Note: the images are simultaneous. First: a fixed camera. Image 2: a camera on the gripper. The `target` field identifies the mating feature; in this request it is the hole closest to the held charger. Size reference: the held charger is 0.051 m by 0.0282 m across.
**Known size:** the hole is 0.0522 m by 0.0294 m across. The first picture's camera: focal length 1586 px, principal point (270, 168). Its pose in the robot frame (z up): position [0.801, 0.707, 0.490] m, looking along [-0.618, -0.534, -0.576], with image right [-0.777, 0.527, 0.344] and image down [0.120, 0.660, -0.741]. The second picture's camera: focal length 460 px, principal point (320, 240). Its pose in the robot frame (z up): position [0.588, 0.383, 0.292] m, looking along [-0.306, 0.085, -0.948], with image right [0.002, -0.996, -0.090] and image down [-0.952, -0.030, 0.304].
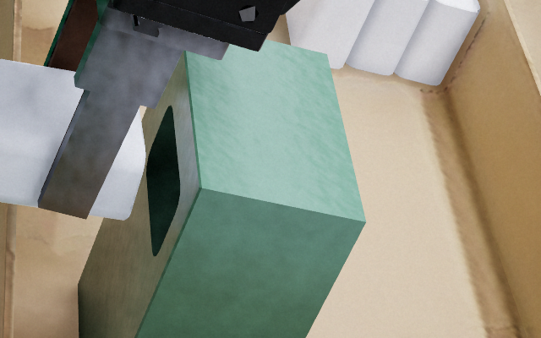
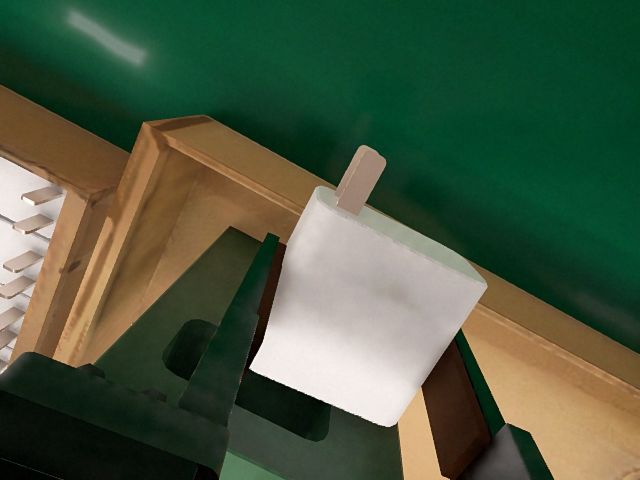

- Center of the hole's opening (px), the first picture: (162, 179)
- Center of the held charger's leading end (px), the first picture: (131, 150)
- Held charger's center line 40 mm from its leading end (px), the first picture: (12, 131)
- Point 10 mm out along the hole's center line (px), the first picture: (133, 173)
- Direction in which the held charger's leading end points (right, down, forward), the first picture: [0.95, 0.15, 0.28]
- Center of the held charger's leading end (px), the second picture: (317, 371)
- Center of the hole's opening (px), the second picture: (253, 375)
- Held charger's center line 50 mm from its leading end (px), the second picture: (400, 230)
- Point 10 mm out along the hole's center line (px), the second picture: (267, 350)
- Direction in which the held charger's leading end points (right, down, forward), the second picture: [-0.46, 0.85, 0.26]
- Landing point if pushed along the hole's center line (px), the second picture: (304, 392)
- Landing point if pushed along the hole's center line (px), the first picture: (156, 155)

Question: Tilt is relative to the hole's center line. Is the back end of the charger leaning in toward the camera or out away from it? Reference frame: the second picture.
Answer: away

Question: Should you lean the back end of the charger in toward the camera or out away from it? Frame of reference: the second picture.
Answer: toward

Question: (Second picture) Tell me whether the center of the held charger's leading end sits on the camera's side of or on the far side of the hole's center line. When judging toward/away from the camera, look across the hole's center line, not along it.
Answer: Far side

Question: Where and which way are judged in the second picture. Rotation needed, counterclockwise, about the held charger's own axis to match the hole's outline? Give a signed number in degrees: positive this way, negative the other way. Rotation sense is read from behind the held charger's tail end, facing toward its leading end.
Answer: -5.0

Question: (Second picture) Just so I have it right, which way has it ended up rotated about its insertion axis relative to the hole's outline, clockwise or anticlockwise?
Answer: Anticlockwise

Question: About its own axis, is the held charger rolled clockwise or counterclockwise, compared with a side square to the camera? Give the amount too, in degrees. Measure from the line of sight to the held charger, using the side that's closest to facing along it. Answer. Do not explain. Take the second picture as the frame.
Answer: Counterclockwise, 17.2°
